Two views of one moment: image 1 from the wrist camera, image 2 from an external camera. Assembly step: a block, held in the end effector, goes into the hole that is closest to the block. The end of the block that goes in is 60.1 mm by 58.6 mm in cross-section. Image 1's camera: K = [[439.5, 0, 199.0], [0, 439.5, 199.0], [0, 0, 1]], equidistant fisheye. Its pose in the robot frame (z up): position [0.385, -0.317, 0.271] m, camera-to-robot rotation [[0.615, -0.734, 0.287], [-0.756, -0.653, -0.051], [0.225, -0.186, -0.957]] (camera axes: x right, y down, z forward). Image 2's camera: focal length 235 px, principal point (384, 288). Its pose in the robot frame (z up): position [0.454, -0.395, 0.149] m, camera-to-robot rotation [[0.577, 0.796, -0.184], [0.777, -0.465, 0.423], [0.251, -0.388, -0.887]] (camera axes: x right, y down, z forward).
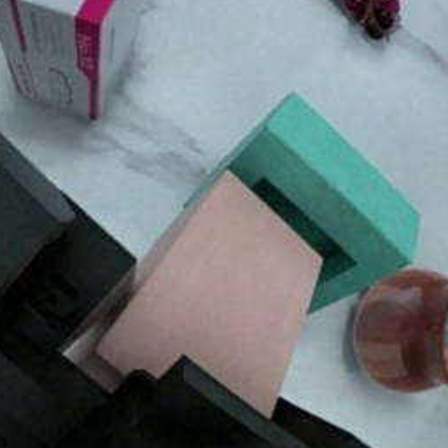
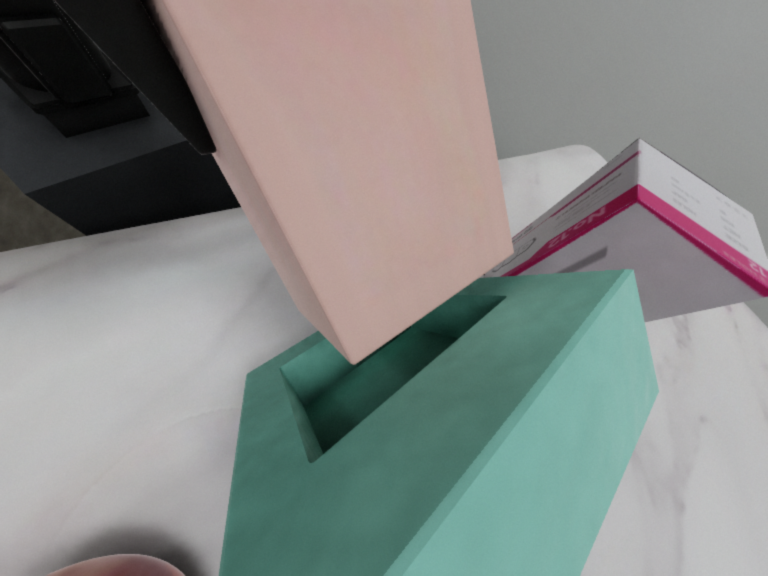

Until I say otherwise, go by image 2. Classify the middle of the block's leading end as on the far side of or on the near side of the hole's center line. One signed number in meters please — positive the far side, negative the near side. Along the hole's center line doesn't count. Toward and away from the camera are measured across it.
0.009
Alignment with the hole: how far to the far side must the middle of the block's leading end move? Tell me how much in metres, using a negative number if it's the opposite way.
-0.009
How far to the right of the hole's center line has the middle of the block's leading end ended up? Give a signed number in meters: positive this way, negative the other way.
0.013
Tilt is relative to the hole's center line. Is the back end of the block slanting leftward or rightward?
It slants rightward.
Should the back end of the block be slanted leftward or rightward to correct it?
It should be slanted leftward.
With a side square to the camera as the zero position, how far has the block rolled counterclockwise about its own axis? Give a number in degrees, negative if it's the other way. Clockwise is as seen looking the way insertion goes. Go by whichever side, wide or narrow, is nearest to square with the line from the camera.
27
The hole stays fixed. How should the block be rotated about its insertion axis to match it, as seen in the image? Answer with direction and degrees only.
counterclockwise 2 degrees
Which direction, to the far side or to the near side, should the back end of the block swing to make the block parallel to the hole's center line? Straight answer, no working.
Far side
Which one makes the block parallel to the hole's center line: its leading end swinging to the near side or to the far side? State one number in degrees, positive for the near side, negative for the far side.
7
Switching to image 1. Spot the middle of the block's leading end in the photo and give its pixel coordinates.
(238, 246)
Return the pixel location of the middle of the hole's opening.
(274, 248)
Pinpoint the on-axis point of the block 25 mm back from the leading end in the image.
(219, 280)
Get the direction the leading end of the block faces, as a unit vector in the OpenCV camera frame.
[0.39, -0.52, 0.76]
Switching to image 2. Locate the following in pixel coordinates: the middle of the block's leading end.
(390, 286)
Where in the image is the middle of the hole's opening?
(374, 337)
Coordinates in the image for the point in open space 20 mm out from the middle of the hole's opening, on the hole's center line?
(347, 284)
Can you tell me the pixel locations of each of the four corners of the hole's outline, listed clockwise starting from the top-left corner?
(279, 367), (396, 293), (508, 295), (308, 469)
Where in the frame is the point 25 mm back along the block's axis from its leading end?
(365, 220)
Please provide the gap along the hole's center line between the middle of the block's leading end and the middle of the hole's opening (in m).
0.011 m
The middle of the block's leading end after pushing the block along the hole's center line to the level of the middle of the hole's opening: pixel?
(403, 313)
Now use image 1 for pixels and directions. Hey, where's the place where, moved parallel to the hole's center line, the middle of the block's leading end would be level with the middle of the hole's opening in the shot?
(247, 231)
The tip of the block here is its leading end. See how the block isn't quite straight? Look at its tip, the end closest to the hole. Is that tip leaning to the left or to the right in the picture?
Left
